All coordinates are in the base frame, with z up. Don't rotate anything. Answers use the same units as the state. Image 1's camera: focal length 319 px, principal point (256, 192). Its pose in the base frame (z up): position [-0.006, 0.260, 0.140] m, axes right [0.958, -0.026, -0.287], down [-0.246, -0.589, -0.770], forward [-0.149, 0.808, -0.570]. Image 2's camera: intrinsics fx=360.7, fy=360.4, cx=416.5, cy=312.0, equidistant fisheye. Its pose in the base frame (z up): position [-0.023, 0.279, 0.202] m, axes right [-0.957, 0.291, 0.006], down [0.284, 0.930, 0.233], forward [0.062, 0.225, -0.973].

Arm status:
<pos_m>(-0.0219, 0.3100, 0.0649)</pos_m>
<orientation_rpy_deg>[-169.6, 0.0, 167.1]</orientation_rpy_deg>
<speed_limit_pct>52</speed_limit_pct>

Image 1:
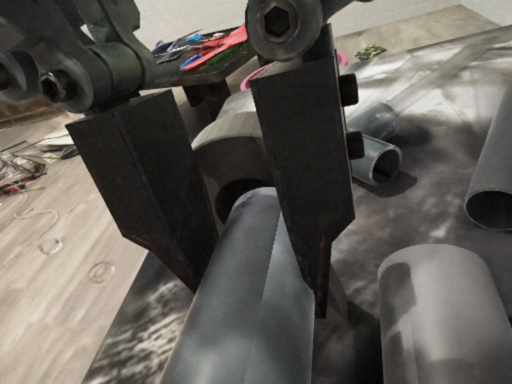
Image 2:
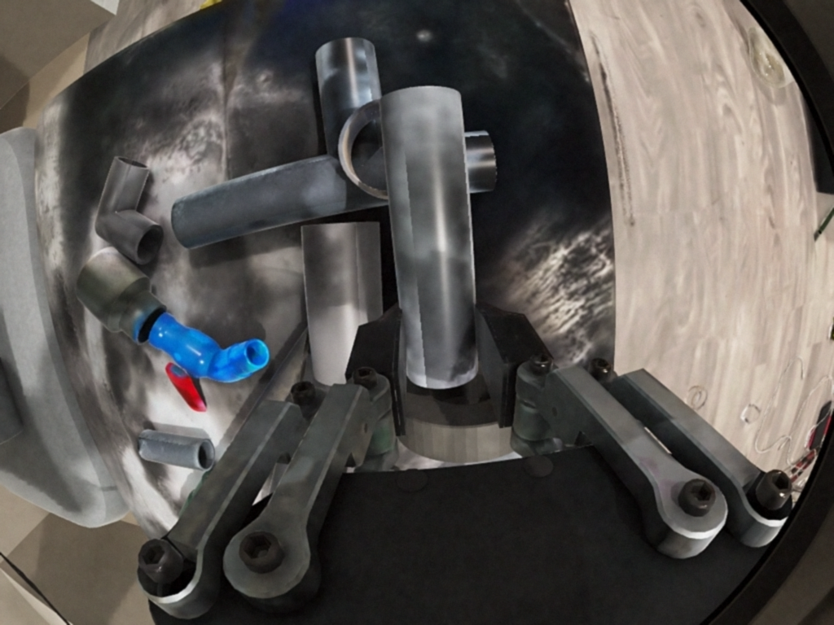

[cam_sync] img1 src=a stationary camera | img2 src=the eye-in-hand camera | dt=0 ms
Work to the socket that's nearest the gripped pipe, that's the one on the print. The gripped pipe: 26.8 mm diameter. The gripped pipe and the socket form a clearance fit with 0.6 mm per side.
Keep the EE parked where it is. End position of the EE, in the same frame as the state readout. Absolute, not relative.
(-0.0219, 0.3100, 0.0649)

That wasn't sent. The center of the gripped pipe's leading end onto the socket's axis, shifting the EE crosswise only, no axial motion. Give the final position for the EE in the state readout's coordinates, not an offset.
(-0.0302, 0.3118, 0.0628)
